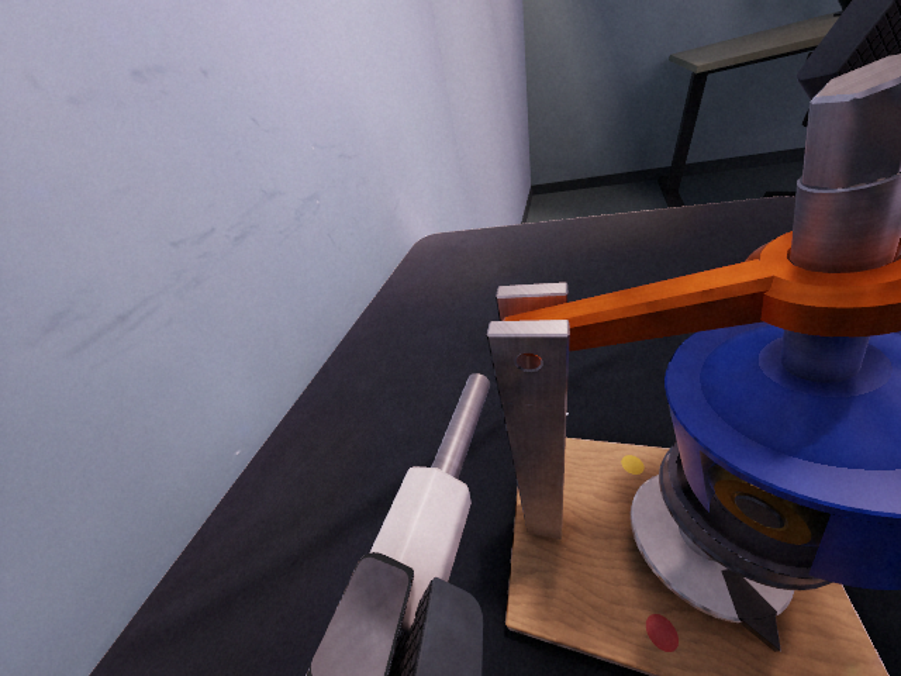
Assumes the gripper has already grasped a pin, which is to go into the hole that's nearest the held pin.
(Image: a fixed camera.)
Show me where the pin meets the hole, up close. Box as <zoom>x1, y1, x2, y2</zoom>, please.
<zoom>390, 310, 570, 490</zoom>
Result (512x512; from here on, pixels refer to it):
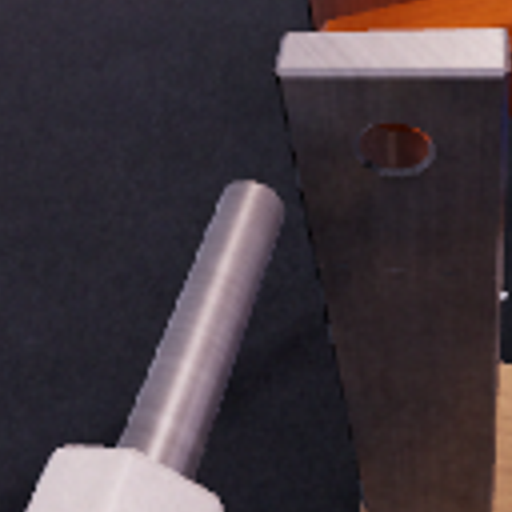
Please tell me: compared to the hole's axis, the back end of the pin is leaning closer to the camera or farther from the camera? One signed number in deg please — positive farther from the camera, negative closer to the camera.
-1
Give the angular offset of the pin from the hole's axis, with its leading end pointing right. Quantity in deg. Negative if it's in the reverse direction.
6
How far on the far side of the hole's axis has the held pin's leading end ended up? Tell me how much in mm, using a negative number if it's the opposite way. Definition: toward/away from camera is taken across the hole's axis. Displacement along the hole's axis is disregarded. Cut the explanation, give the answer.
2.4
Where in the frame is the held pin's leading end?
[256, 196]
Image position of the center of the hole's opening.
[393, 149]
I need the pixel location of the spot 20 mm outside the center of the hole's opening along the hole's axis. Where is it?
[374, 339]
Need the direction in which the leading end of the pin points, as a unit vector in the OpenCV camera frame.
[0.35, -0.65, 0.67]
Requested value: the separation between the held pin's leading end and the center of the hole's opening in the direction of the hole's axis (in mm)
6.7 mm
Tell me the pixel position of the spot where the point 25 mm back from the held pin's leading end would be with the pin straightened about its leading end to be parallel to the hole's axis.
[194, 463]
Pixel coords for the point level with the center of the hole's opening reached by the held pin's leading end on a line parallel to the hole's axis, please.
[268, 143]
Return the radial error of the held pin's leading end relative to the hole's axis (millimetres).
11.9 mm
